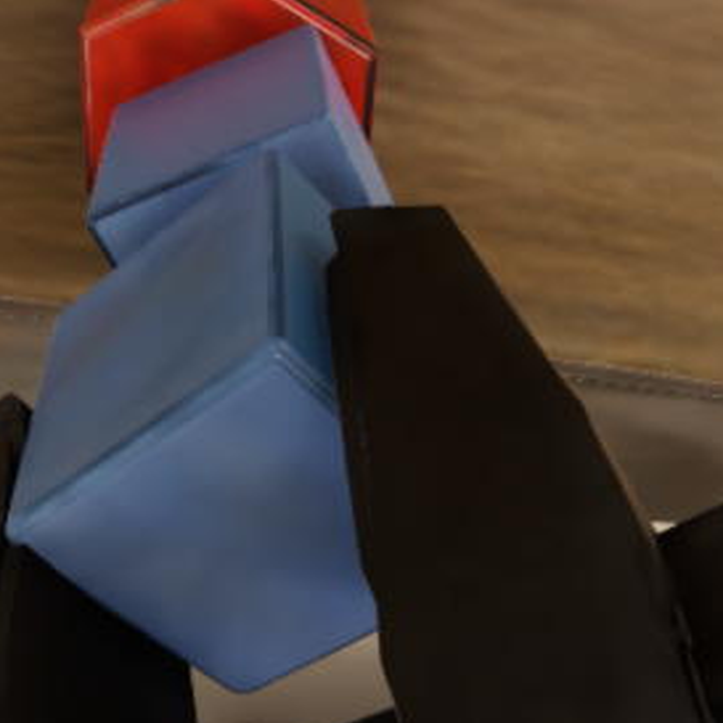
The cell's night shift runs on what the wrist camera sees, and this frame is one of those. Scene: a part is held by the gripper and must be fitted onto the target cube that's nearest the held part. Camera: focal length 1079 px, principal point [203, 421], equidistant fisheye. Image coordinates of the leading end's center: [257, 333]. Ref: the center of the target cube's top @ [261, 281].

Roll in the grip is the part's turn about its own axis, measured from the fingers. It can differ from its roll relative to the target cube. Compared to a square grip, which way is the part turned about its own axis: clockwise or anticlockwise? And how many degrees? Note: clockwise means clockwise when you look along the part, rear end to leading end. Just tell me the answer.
Anticlockwise, 7 degrees

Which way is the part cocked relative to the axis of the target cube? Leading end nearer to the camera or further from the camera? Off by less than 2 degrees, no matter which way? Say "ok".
ok

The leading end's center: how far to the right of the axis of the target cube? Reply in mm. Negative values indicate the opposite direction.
-0.5

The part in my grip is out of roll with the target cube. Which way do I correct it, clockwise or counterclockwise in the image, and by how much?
Clockwise, by 17°.

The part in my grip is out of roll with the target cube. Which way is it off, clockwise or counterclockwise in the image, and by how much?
Counterclockwise, by 17°.

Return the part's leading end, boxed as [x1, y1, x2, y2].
[48, 143, 463, 484]

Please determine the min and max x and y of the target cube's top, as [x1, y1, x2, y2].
[76, 112, 432, 421]

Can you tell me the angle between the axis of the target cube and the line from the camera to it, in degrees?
33 degrees

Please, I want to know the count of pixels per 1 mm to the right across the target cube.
9.4

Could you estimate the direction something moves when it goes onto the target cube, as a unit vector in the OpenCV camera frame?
[0.03, -0.64, 0.76]

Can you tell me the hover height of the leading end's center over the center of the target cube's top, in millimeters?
9.4 mm

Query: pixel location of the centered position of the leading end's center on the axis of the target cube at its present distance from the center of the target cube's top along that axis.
[262, 332]

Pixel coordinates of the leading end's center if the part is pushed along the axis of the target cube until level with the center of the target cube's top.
[257, 281]

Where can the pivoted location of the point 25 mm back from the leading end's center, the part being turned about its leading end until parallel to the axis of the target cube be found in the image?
[259, 512]
